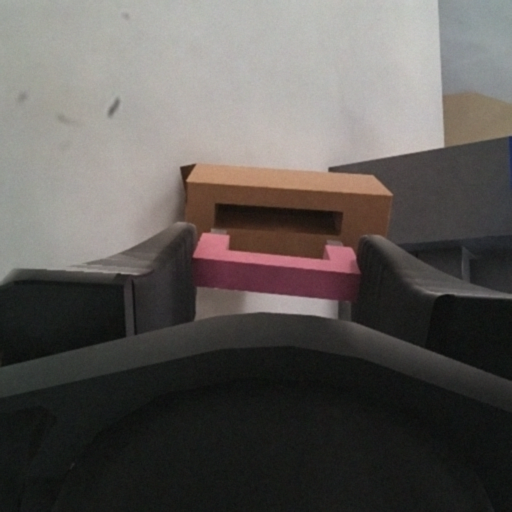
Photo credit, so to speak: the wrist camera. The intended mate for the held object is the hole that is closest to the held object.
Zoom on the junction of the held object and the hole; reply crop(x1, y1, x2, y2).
crop(140, 120, 410, 390)
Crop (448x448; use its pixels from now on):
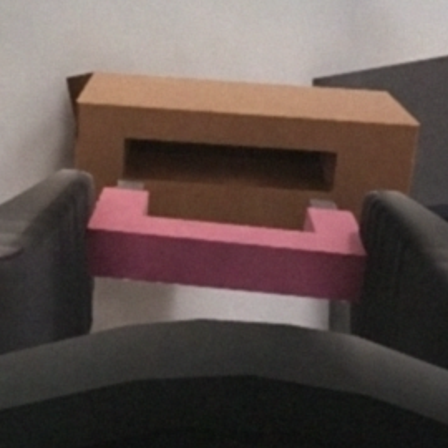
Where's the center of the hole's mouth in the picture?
(229, 165)
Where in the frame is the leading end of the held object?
(224, 196)
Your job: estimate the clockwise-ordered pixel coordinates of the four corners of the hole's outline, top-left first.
(124, 137), (337, 152), (332, 192), (122, 178)
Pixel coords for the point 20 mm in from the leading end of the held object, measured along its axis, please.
(225, 227)
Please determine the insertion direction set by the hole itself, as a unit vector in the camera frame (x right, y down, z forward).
[0.00, -0.32, 0.95]
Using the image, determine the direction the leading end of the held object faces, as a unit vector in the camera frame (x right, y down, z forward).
[0.02, -0.30, 0.95]
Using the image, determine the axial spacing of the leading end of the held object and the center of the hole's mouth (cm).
1.66 cm
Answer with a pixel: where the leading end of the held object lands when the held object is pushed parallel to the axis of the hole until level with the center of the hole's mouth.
(222, 173)
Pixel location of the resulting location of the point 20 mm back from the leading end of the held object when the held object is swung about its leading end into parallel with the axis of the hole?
(227, 229)
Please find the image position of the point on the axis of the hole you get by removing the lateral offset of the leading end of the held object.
(232, 187)
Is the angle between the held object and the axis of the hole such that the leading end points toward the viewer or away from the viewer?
Away
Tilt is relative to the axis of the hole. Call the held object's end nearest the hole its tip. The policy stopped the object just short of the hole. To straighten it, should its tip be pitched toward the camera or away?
Its tip should be pitched toward the camera.
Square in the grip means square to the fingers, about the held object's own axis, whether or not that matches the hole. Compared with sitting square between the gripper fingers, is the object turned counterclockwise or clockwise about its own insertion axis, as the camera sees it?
Clockwise
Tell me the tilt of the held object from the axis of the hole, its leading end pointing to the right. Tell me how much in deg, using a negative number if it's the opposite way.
1
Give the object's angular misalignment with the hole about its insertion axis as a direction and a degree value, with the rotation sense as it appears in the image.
clockwise 2 deg
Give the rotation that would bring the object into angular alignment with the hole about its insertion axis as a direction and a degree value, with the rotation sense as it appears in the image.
anticlockwise 2 deg
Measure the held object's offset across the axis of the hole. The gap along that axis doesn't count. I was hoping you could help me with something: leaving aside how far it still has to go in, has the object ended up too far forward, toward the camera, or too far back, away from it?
back
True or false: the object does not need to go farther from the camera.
True
